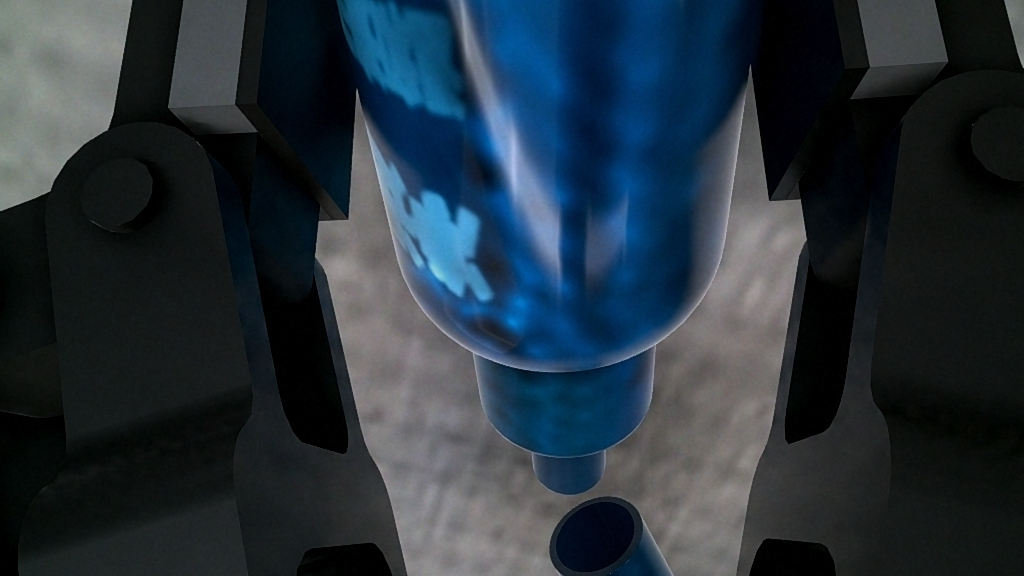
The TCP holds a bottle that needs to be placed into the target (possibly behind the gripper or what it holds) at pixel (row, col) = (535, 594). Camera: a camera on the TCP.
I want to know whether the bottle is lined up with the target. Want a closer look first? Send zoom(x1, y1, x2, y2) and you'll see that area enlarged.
zoom(410, 216, 770, 576)
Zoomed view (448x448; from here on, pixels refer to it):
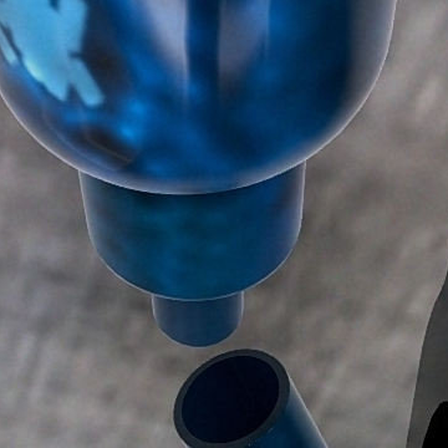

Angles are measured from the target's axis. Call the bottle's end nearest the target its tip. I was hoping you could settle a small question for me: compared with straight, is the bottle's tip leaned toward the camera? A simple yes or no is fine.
No

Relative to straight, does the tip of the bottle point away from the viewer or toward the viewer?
away

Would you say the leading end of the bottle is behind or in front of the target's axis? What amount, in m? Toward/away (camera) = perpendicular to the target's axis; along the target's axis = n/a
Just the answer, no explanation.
Behind, 0.001 m

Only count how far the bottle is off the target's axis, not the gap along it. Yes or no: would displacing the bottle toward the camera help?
Yes

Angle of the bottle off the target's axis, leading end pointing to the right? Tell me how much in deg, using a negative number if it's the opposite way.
-15

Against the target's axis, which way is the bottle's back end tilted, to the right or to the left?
Right
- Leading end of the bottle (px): (198, 311)
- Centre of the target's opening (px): (229, 397)
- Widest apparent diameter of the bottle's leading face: 90 px
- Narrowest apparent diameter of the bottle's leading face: 76 px
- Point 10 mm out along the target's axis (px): (202, 352)
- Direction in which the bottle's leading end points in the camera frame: [0.08, 0.74, 0.67]

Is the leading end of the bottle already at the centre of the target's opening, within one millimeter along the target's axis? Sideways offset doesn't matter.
No
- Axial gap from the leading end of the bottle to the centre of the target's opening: 0.016 m
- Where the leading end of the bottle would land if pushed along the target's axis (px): (240, 383)
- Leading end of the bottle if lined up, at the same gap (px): (186, 325)
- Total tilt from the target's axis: 24 degrees
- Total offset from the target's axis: 0.003 m
